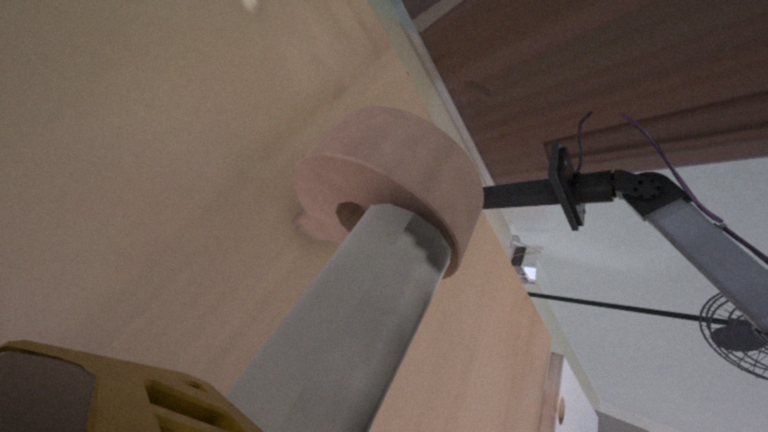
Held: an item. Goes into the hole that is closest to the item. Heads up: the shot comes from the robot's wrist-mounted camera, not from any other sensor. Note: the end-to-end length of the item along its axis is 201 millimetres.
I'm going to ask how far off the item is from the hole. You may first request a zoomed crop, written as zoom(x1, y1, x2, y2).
zoom(270, 12, 690, 432)
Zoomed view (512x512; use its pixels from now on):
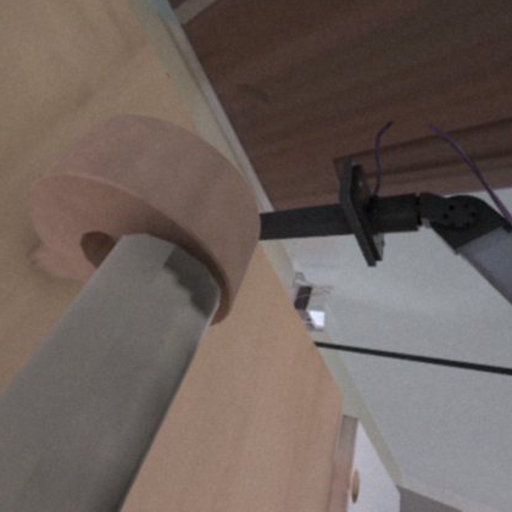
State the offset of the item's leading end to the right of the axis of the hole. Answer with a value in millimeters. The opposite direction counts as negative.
11.0
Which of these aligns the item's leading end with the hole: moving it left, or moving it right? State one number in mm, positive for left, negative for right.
11.0
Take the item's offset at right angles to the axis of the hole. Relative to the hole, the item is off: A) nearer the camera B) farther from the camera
A
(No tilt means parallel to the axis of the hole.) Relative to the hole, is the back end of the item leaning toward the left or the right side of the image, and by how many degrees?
Toward the left side, 3 degrees
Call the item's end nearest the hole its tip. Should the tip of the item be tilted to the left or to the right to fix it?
The tip should be tilted to the left.
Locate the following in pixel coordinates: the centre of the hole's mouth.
(120, 265)
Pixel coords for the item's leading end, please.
(165, 274)
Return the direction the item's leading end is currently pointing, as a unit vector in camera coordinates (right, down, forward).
[0.51, -0.70, 0.49]
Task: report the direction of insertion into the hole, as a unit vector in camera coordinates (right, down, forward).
[0.47, -0.73, 0.49]
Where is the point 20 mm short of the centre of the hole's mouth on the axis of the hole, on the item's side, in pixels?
(81, 325)
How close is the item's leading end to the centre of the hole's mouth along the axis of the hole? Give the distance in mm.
4.1 mm
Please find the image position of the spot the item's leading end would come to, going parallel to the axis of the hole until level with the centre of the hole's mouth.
(173, 261)
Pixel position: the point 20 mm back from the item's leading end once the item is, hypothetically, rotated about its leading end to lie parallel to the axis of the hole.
(122, 353)
